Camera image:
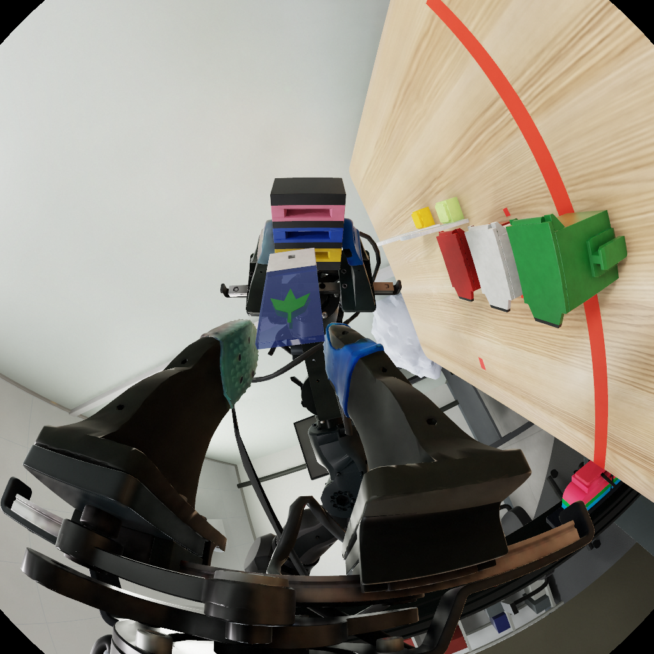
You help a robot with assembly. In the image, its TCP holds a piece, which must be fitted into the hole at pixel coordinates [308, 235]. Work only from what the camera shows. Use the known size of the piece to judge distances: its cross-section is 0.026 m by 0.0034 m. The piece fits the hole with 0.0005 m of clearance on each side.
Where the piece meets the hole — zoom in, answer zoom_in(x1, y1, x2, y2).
zoom_in(210, 180, 420, 390)
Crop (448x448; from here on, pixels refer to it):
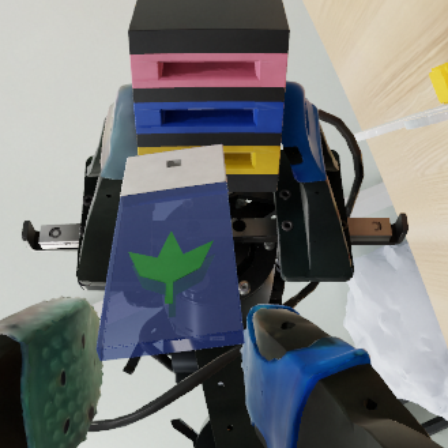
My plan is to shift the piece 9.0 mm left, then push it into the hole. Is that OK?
No. That move goes the wrong way. Swing the piece's back end 10 deg away from the camera, pivoting on its leading end. Turn it 7 deg clockwise, as seen from its back end. Shift the piece 9.0 mm right. Then push it straight in.
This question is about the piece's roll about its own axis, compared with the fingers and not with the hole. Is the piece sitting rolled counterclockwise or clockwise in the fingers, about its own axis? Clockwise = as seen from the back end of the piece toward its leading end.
Counterclockwise
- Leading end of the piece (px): [175, 155]
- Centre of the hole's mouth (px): [209, 117]
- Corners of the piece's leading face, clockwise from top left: [127, 157], [222, 143], [223, 154], [129, 168]
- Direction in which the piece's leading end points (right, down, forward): [-0.08, -0.64, 0.77]
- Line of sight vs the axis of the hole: 32 deg
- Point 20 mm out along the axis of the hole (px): [208, 155]
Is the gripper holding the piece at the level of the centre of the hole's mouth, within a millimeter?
No
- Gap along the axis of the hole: 20.6 mm
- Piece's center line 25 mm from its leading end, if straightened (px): [170, 215]
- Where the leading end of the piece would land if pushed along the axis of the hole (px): [178, 115]
